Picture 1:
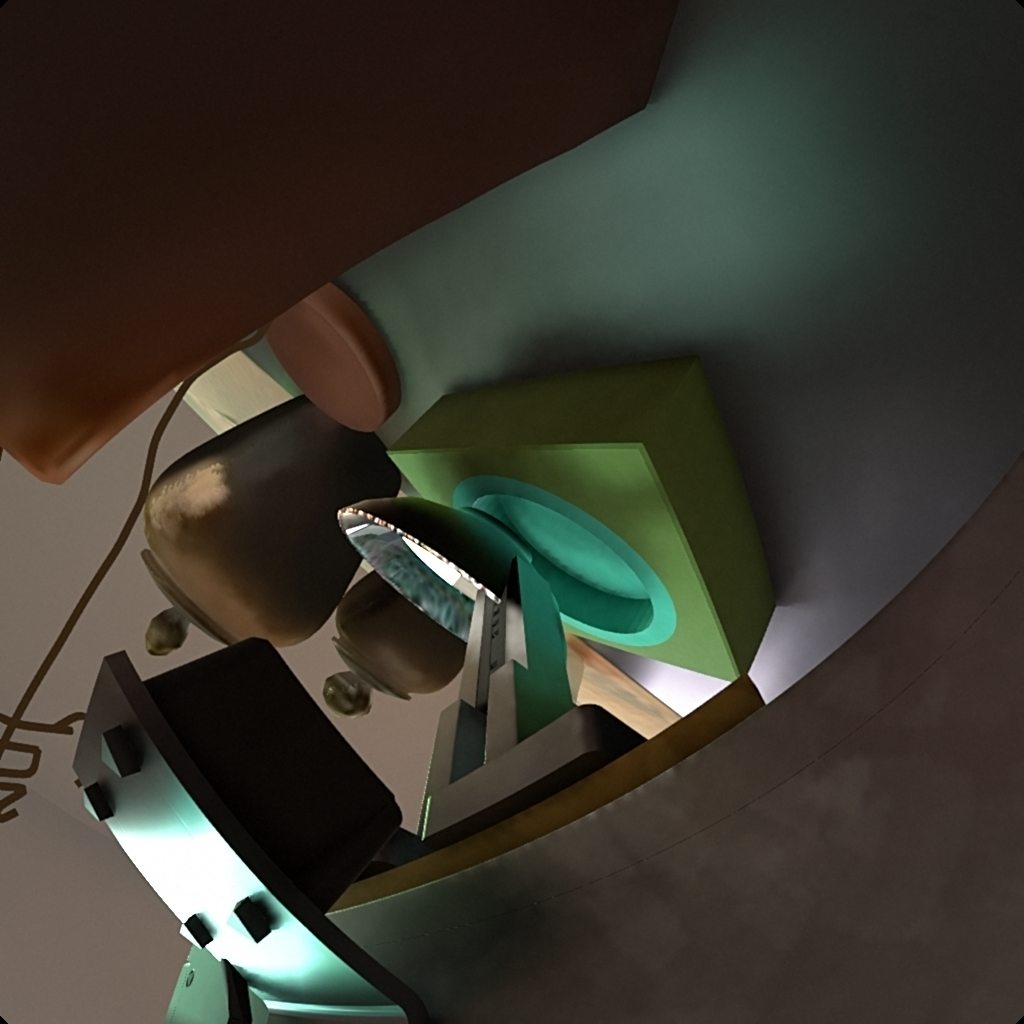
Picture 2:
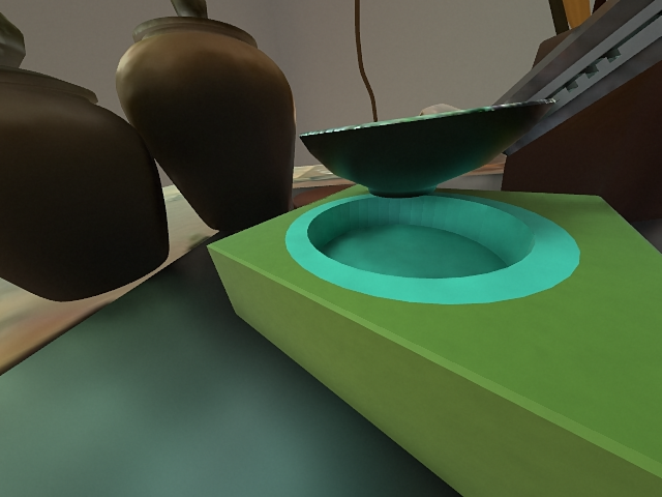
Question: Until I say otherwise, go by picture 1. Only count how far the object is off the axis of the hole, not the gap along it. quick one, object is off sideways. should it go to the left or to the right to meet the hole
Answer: to the right
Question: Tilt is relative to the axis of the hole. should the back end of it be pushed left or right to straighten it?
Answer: left
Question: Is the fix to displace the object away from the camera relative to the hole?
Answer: Yes
